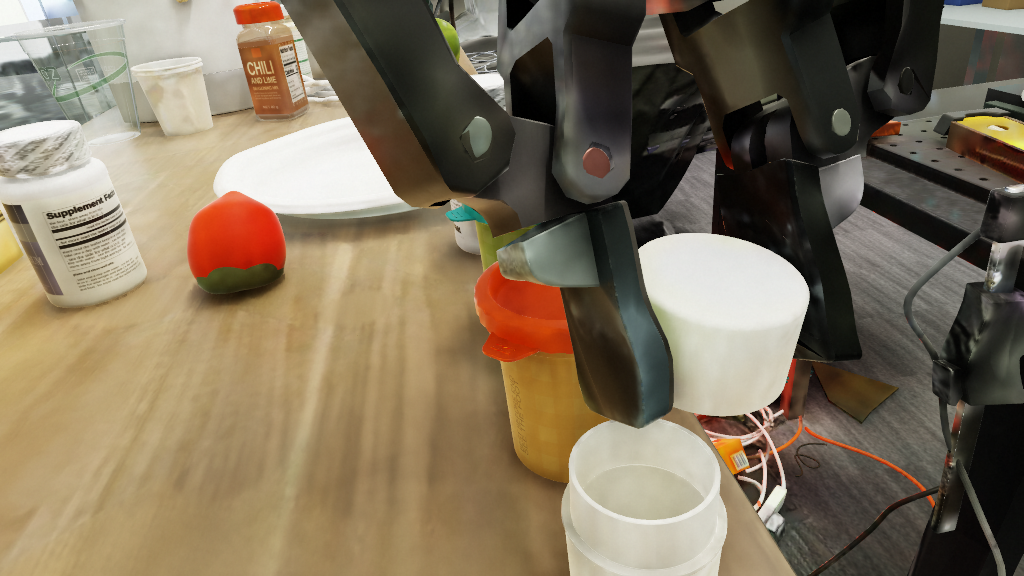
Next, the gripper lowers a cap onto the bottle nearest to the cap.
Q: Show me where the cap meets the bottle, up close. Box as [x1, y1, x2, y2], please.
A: [500, 206, 870, 576]
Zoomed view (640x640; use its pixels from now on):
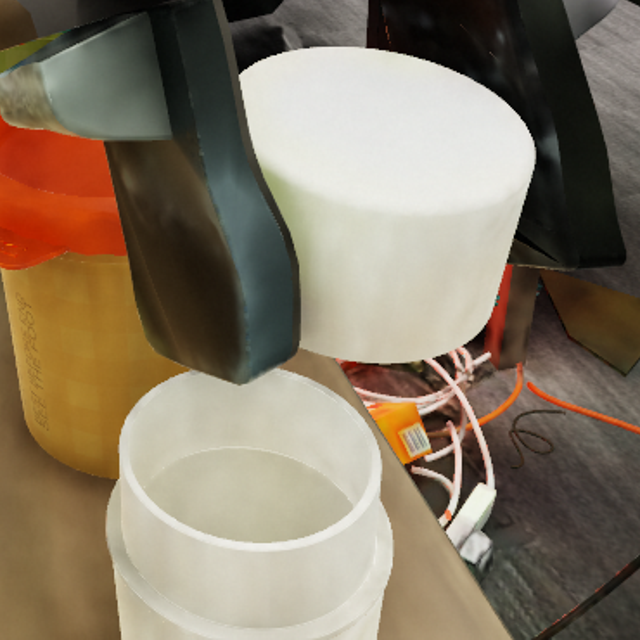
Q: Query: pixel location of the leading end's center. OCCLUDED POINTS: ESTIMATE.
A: (343, 261)
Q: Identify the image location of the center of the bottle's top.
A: (247, 447)
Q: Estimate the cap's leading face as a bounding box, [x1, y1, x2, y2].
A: [199, 178, 493, 364]
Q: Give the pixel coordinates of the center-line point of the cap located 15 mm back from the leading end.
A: (367, 153)
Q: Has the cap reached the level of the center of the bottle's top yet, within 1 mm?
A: no
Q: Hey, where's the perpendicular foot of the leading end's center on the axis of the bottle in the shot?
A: (248, 324)
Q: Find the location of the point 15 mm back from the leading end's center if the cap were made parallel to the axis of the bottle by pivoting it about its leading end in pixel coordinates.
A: (349, 147)
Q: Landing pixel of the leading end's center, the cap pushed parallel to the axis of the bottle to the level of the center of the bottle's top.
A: (336, 380)
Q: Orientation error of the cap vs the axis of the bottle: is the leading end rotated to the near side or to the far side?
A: far side
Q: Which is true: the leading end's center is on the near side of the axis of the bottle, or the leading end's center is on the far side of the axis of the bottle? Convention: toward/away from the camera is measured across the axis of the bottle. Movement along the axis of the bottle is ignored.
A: far side
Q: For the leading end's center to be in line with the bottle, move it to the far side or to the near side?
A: near side
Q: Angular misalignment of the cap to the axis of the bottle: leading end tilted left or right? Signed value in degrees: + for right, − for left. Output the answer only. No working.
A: -7
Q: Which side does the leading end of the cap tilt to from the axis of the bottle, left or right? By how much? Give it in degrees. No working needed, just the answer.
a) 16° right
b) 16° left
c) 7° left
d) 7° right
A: c
